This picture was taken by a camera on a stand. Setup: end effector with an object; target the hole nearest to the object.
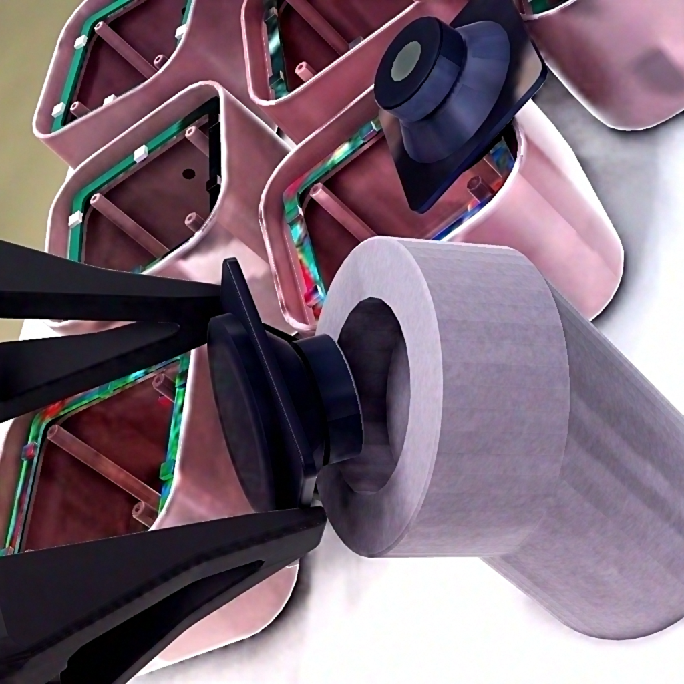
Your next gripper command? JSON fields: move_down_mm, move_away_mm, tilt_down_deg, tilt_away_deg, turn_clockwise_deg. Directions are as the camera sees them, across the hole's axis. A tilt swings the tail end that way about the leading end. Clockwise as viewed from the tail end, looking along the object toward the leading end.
{"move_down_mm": 0.2, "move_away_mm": -0.3, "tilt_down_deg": -17, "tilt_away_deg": -9, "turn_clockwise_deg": 0}
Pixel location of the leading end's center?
(342, 394)
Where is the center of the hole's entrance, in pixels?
(367, 396)
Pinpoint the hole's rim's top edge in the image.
(370, 296)
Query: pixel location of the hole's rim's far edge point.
(328, 394)
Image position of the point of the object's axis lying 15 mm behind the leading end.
(277, 412)
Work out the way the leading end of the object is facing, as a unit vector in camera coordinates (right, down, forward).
[0.94, -0.25, 0.25]
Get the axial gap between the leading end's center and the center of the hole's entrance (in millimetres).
5.8 mm
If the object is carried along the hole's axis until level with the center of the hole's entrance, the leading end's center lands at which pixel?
(366, 395)
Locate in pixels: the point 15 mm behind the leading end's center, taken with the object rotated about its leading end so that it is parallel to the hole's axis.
(278, 391)
